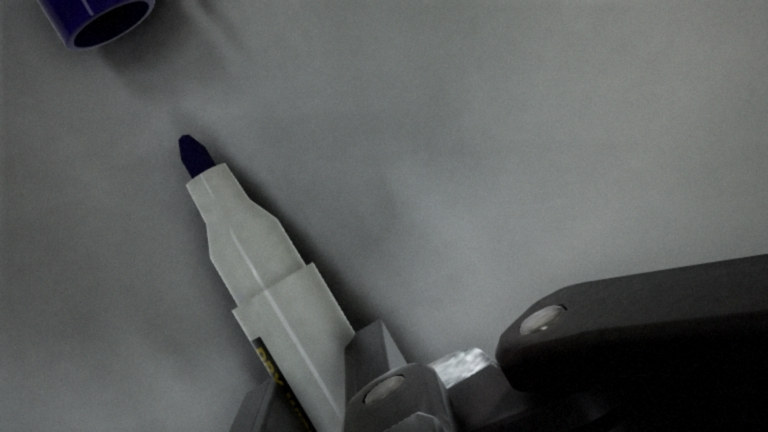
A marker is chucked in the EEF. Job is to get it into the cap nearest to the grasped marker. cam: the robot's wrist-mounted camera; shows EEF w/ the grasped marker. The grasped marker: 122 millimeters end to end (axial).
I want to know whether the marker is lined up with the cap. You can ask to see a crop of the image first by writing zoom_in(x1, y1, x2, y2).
zoom_in(0, 0, 360, 360)
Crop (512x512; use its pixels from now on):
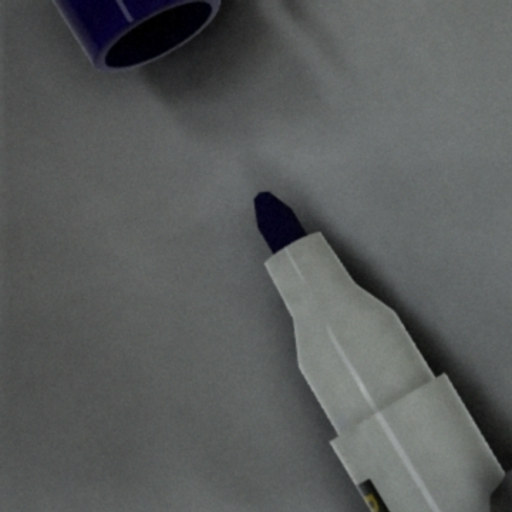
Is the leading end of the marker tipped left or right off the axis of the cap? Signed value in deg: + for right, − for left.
1
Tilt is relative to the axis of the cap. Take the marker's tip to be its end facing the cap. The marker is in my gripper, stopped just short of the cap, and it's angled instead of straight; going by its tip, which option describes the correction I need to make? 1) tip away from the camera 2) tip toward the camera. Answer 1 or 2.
2
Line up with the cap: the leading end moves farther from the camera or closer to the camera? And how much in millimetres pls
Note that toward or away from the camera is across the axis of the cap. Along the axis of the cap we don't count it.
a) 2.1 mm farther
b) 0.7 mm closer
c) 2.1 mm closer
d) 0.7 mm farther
c
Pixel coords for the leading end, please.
(259, 192)
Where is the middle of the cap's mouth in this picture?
(159, 35)
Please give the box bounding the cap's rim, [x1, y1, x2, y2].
[104, 1, 211, 67]
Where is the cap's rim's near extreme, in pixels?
(148, 18)
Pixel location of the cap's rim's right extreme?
(211, 6)
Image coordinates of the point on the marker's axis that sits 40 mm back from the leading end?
(439, 494)
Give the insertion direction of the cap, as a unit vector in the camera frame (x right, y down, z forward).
[-0.53, -0.85, -0.05]
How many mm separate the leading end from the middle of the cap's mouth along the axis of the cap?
20.2 mm
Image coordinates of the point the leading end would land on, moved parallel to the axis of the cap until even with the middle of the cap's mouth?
(163, 39)
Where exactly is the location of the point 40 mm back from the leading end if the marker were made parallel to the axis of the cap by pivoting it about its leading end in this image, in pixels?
(445, 488)
